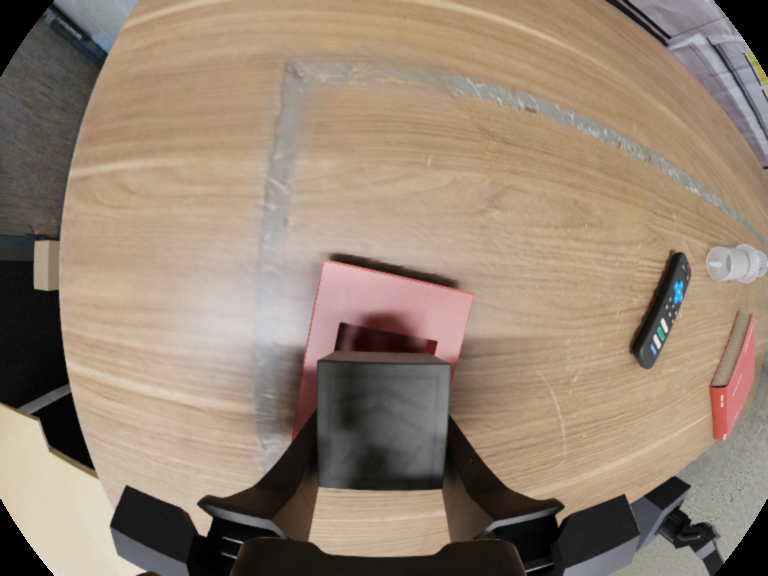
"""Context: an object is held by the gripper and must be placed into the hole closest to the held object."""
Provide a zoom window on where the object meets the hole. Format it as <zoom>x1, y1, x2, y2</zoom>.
<zoom>230, 240, 500, 510</zoom>
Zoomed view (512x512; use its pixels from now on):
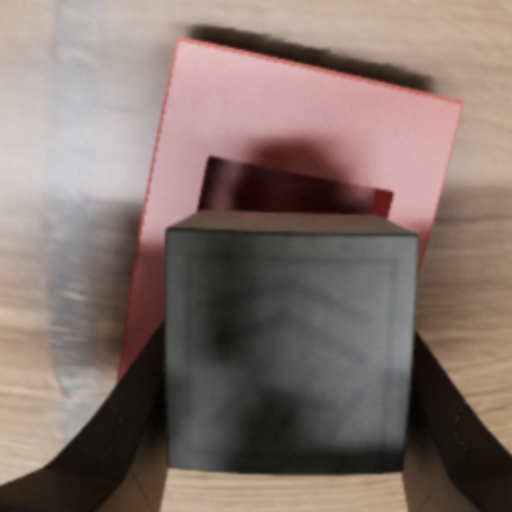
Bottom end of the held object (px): (286,305)
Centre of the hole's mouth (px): (281,269)
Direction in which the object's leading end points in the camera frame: [-0.02, 0.14, 0.99]
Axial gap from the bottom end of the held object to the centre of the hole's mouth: 8.4 mm
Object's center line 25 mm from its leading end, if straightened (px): (298,346)
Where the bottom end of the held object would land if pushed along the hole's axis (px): (283,294)
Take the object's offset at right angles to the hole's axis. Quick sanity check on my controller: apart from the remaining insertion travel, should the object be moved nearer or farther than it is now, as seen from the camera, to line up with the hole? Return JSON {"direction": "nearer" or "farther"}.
{"direction": "nearer"}
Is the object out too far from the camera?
Yes
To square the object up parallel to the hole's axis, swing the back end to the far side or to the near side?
Far side
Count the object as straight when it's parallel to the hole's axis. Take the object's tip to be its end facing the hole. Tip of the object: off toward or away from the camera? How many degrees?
Away, 13°
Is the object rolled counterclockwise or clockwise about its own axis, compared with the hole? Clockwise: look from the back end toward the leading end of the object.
Counterclockwise
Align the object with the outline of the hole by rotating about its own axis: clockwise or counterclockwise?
Clockwise
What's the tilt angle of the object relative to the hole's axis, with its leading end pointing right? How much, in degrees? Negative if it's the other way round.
3
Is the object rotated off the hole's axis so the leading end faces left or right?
Right
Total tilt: 13°
